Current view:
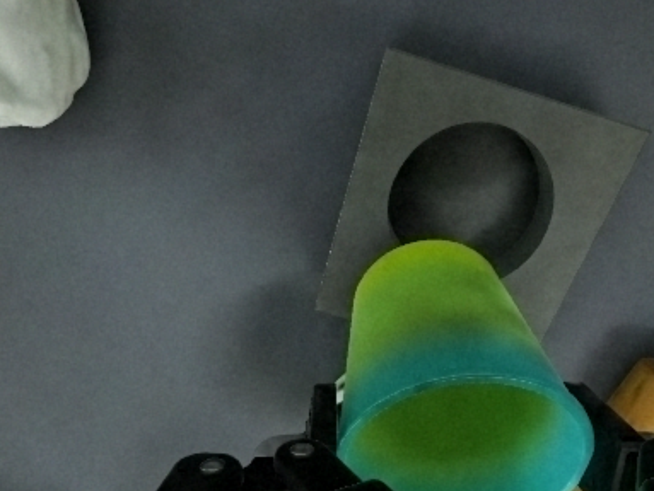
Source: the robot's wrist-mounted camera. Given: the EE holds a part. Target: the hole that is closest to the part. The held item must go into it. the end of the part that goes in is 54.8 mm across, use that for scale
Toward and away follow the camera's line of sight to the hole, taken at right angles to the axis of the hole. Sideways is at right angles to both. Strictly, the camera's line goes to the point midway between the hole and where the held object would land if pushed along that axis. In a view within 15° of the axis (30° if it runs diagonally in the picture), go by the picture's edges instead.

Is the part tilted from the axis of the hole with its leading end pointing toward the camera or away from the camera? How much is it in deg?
toward, 13°
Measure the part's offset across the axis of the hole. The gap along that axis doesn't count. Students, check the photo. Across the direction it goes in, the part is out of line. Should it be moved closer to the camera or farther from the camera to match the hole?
Closer
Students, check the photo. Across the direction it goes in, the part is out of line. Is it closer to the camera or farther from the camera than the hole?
Farther
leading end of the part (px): [425, 301]
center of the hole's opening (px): [469, 210]
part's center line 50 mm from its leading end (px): [446, 400]
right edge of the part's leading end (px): [496, 277]
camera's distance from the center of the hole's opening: 20.2 cm
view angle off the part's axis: 36°
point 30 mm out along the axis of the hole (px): [483, 235]
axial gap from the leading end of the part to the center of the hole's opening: 7.1 mm
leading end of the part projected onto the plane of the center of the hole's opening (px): [424, 294]
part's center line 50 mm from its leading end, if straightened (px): [438, 369]
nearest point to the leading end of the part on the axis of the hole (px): [472, 215]
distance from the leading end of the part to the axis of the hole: 33.2 mm
